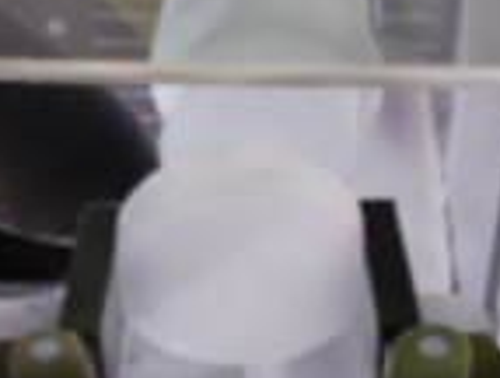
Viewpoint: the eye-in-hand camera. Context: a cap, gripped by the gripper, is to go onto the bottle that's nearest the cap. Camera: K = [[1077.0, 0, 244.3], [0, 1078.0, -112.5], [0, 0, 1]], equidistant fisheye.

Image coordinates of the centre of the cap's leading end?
(240, 243)

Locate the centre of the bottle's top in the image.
(258, 156)

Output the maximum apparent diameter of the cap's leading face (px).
251 px

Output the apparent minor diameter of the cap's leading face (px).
180 px

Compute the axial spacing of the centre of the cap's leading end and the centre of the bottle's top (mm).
25.2 mm

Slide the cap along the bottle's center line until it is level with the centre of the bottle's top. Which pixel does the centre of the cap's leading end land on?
(249, 157)

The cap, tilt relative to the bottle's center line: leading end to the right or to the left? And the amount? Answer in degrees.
Left, 5 degrees

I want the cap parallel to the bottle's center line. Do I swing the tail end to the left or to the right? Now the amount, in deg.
Left, 5 degrees

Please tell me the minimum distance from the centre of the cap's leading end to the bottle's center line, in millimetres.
1.9 mm

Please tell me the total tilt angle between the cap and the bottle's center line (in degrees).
5 degrees
